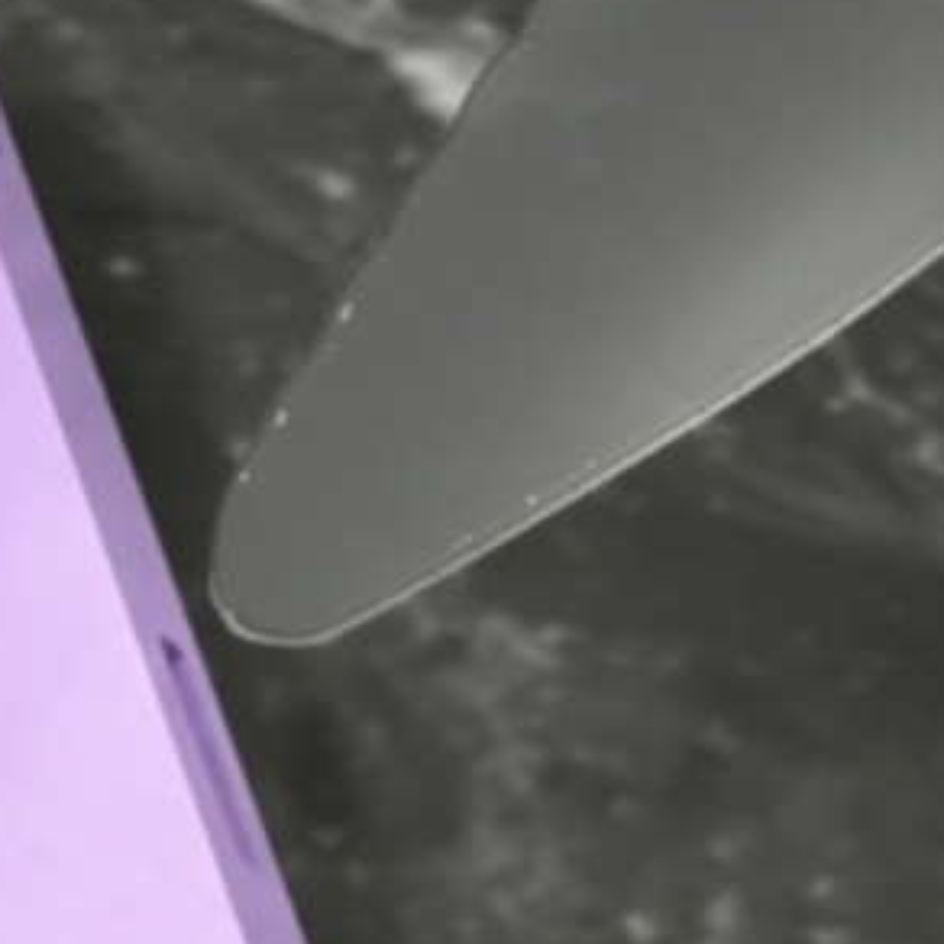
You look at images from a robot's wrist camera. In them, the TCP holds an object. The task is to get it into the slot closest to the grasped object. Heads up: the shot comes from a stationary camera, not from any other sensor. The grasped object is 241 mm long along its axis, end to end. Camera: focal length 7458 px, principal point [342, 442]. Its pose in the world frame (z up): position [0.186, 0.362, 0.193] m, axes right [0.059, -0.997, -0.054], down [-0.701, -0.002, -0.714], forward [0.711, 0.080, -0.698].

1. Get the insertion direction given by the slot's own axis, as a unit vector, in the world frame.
[-0.26, 0.79, -0.56]
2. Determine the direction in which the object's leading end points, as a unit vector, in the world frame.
[-0.38, 0.74, -0.56]
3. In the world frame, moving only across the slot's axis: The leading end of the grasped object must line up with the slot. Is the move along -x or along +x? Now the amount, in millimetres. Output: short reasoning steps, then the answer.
Move toward the bottom of the picture ≈ 8.0 mm, along [-0.54, -0.59, -0.60]
Move to the far side ≈ -2.6 mm, along [0.80, -0.15, -0.58]
x: 8.0 × -0.54 + -2.6 × 0.8 = -6.4 mm
So: -x, 6.4 mm
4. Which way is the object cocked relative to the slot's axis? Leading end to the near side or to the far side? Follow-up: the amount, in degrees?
near side, 5°
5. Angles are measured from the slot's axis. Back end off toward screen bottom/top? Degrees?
Toward screen top, 6°
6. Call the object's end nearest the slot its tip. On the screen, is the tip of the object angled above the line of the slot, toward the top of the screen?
No
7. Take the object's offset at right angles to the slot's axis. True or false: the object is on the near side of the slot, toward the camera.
False
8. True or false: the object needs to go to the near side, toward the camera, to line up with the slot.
True
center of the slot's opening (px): [209, 752]
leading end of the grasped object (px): [217, 610]
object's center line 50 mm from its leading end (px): [722, 150]
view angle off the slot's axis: 72°
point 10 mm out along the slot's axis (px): [315, 674]
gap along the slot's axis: 6.0 mm
